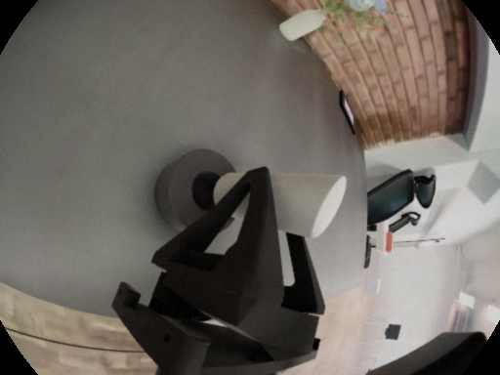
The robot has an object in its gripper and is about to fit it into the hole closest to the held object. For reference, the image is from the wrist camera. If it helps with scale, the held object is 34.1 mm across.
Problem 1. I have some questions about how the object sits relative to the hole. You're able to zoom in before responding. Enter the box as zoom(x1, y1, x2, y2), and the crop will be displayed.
zoom(170, 70, 380, 280)
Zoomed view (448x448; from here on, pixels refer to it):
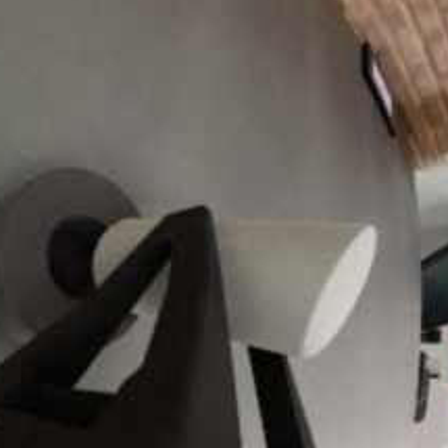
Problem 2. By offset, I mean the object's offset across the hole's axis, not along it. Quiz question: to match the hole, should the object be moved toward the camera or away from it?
Toward it
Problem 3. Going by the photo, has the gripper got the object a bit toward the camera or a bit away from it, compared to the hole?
A bit away from the camera, 6.0 mm.
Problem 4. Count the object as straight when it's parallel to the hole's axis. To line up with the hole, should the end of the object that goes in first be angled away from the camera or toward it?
toward
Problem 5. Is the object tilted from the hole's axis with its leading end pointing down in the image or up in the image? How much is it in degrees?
up, 10 degrees
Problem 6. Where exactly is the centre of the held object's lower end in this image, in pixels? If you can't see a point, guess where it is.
(129, 264)
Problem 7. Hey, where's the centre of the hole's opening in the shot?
(85, 257)
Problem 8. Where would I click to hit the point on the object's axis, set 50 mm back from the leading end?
(234, 279)
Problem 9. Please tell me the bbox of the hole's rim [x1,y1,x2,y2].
[46, 214, 119, 301]
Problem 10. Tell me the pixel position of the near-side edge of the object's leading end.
(91, 270)
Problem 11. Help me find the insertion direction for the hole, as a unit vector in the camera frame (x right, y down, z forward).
[-0.71, 0.11, 0.70]
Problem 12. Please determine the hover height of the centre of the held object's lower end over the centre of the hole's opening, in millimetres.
20.2 mm
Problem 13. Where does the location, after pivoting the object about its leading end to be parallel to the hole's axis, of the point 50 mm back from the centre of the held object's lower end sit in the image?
(240, 248)
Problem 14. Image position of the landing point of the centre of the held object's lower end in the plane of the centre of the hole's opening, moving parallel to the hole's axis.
(98, 268)
